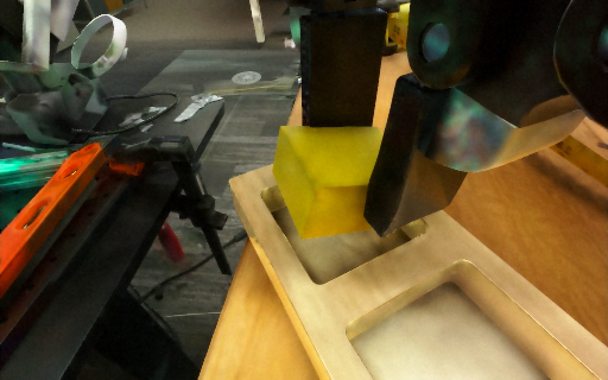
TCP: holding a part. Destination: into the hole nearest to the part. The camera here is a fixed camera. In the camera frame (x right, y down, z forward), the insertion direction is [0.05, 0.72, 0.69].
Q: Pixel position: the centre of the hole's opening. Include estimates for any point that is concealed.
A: (339, 209)

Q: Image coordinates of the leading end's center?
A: (336, 197)

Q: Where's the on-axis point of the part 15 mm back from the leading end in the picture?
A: (351, 153)

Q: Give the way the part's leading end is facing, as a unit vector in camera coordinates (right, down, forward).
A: [-0.19, 0.78, 0.60]

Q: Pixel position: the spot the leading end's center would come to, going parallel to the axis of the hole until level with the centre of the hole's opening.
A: (336, 213)

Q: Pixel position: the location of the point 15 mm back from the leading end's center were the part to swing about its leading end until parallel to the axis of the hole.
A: (338, 156)

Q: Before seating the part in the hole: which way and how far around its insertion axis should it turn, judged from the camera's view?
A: counterclockwise 8°

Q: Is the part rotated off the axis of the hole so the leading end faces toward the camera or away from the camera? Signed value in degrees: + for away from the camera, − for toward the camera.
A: -8

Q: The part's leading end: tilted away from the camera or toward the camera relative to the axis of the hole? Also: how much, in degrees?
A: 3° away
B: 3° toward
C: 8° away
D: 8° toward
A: D

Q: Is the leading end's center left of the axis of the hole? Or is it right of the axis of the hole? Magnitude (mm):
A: left, 0.9 mm

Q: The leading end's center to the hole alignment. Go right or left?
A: right

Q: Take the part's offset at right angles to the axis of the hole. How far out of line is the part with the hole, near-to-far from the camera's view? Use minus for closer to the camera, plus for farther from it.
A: -1.7 mm

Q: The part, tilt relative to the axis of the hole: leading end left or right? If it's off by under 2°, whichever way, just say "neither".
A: left

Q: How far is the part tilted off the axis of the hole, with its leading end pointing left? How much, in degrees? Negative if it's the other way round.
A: 13
